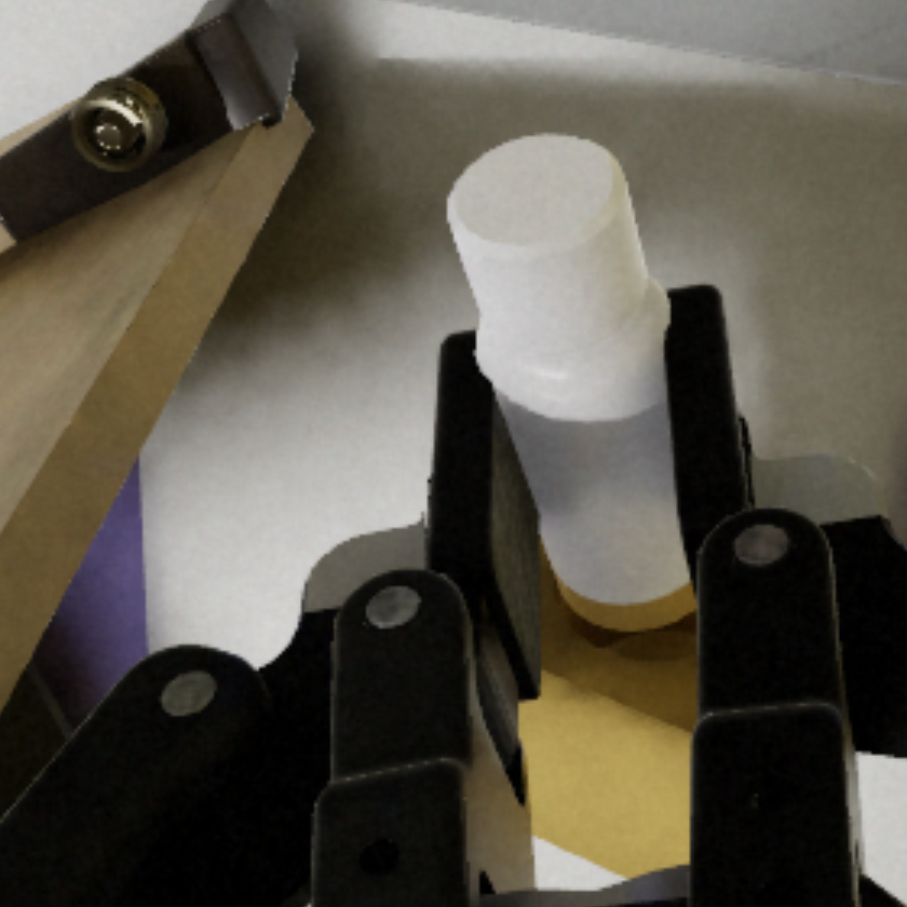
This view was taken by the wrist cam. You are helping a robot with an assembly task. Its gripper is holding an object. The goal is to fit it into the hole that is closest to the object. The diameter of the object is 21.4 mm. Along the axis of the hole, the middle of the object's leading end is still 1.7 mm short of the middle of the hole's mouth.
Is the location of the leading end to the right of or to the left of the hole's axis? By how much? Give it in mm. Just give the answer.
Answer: left, 1.8 mm
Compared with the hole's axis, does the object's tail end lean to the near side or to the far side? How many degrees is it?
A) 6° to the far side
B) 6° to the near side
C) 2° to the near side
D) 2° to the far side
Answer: C
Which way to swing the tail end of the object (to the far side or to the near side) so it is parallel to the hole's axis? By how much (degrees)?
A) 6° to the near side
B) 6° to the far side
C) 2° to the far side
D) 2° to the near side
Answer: C
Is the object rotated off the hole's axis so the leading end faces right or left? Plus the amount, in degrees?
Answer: right, 8°
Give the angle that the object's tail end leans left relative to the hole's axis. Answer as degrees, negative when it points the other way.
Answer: 8
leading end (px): (643, 568)
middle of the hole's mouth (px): (657, 575)
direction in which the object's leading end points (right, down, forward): [0.12, 0.58, 0.80]
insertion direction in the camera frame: [-0.01, 0.62, 0.78]
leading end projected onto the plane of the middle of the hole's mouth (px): (643, 577)
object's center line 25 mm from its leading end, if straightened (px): (635, 433)
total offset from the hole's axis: 1.8 mm
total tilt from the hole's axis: 8°
